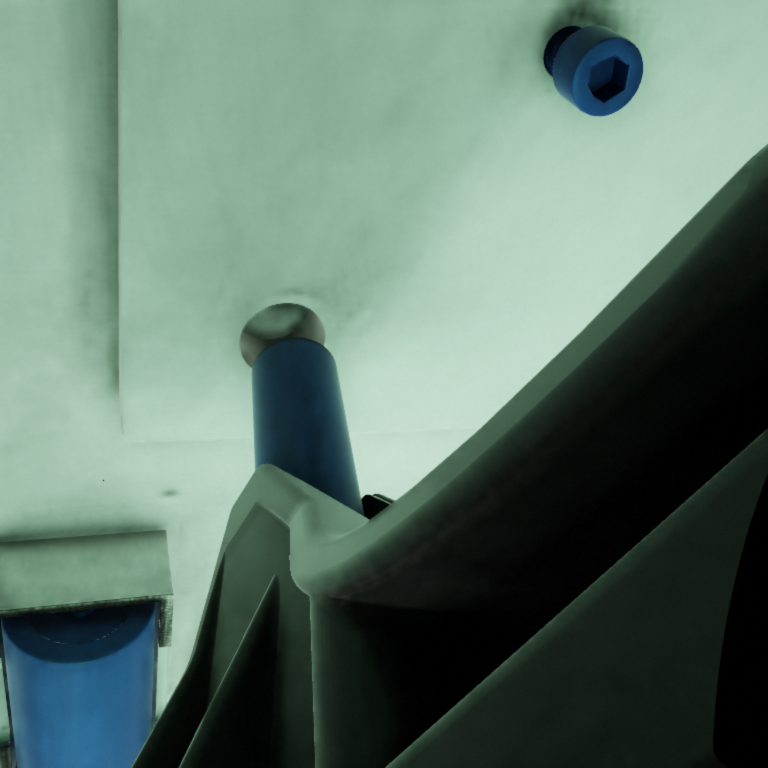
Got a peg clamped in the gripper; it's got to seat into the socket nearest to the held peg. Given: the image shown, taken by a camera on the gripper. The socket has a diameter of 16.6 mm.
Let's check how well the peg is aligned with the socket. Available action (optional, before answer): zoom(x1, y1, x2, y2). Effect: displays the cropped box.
zoom(200, 260, 470, 530)
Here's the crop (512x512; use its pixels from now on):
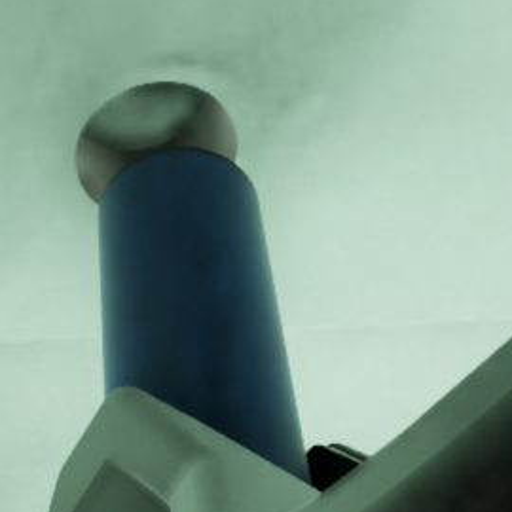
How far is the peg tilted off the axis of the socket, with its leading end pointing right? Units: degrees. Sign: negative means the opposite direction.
+7
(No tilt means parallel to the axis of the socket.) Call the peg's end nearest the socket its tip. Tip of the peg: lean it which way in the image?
Left
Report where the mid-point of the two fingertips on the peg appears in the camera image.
[196, 453]
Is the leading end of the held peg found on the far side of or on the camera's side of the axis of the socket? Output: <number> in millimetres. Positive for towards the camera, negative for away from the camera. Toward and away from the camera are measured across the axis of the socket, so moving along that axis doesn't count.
-1
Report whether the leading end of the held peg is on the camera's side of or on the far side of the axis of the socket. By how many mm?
far side, 1 mm
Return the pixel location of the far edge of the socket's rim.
[178, 215]
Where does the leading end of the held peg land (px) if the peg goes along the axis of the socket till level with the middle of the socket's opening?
[160, 158]
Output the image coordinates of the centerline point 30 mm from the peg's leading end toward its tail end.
[200, 408]
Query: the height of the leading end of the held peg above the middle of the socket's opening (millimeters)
10 mm
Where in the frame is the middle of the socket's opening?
[157, 153]
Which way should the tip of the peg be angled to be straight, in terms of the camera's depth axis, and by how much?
Toward the camera, 4°
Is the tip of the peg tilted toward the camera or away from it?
away
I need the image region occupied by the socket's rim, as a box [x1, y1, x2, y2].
[76, 82, 236, 219]
